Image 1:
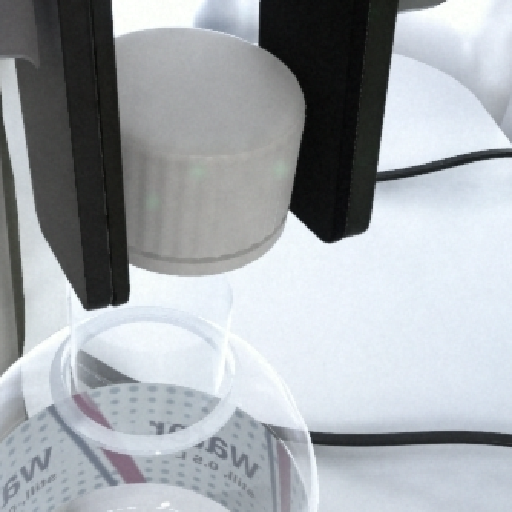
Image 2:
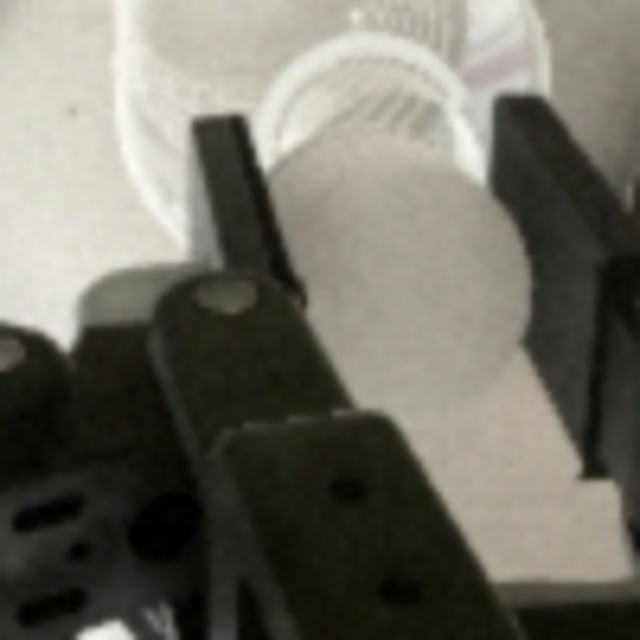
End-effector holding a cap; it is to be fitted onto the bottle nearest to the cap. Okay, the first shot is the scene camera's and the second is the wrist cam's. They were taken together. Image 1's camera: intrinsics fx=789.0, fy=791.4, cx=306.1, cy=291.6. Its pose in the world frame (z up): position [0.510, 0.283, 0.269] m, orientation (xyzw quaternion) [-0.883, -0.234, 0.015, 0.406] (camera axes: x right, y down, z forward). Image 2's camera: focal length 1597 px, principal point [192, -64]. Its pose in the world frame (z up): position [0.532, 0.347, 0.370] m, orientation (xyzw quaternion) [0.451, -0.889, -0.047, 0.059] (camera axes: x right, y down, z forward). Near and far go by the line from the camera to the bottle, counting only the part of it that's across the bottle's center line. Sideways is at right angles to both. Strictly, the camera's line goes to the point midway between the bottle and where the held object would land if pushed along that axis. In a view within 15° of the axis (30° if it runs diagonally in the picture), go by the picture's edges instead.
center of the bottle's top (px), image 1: [153, 291]
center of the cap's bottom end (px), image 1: [184, 200]
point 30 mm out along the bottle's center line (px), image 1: [162, 96]
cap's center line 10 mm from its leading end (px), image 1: [188, 139]
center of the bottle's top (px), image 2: [390, 185]
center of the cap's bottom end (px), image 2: [362, 249]
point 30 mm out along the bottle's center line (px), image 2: [448, 275]
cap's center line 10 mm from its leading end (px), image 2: [382, 275]
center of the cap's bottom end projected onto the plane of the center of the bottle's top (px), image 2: [345, 215]
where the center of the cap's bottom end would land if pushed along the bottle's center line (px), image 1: [179, 267]

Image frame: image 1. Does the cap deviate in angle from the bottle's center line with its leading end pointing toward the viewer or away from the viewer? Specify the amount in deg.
away, 4°

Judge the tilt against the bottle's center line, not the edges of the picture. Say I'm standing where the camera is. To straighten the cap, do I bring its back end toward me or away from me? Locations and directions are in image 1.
Away

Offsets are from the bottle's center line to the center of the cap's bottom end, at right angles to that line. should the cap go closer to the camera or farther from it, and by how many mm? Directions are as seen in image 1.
closer to the camera, 5.3 mm

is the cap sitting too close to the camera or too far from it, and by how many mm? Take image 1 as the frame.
too far from the camera, 5.3 mm
